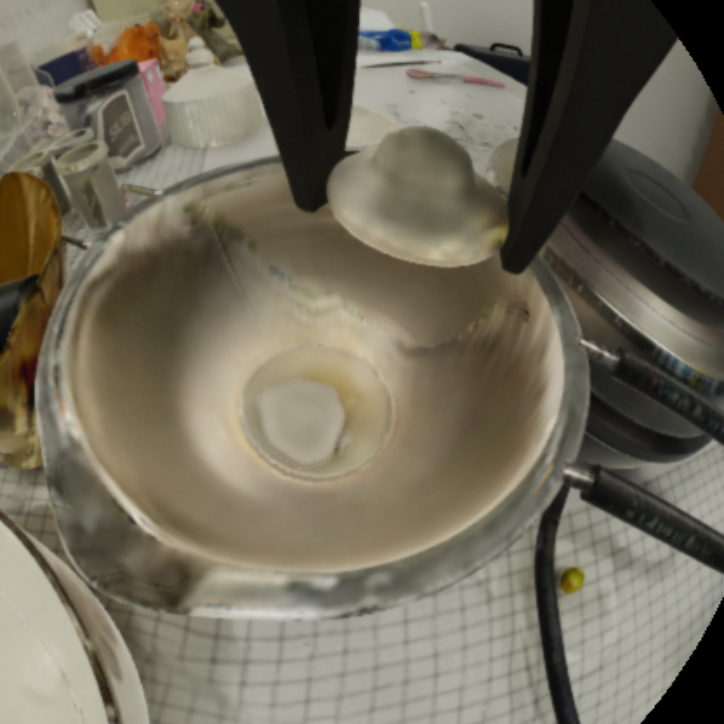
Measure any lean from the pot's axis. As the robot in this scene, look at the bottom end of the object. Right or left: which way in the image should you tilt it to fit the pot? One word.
right
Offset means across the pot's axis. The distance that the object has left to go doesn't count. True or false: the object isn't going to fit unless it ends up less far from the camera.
True
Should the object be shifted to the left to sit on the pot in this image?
Yes
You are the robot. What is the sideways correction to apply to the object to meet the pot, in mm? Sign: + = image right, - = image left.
-21 mm
